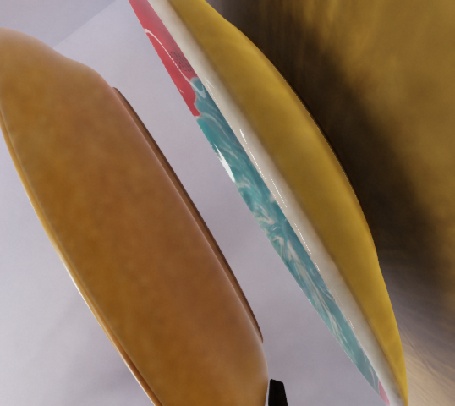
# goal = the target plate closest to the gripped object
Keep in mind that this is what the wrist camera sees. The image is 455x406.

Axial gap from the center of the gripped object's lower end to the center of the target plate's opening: 33 mm

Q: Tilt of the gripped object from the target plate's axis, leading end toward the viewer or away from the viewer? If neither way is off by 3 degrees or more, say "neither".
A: Away

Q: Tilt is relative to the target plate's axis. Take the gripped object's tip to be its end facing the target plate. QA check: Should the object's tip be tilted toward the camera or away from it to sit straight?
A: The tip should be tilted 13° toward the camera.
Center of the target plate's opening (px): (239, 179)
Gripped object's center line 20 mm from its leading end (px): (150, 233)
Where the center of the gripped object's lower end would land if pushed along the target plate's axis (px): (241, 179)
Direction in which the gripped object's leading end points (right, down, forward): [0.86, -0.50, 0.08]
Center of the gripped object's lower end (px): (184, 213)
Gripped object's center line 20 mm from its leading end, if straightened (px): (152, 233)
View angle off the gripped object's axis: 86 degrees
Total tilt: 13 degrees
